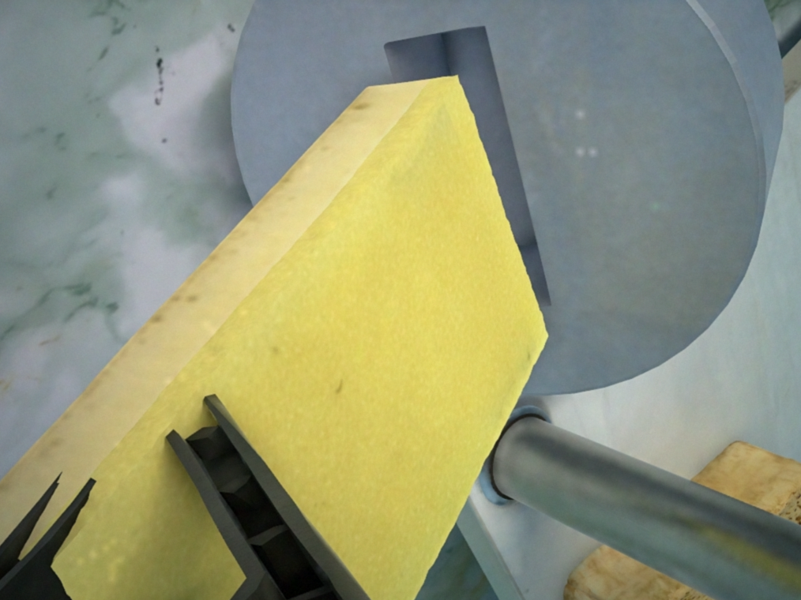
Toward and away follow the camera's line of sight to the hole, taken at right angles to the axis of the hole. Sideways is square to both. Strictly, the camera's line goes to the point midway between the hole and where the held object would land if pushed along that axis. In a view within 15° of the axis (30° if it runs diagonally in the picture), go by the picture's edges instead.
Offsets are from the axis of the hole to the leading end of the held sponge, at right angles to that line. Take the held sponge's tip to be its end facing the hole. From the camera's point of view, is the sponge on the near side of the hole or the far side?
The near side.

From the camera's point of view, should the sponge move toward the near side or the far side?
Toward the far side.

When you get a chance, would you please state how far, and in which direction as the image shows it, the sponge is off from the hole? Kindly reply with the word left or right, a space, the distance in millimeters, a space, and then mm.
right 3.4 mm

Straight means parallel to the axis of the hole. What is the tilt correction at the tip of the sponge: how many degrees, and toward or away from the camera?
10.0° away from the camera

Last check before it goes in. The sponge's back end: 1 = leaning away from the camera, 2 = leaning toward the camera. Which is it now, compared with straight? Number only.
1

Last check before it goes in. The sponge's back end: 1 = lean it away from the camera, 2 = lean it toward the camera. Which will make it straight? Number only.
2
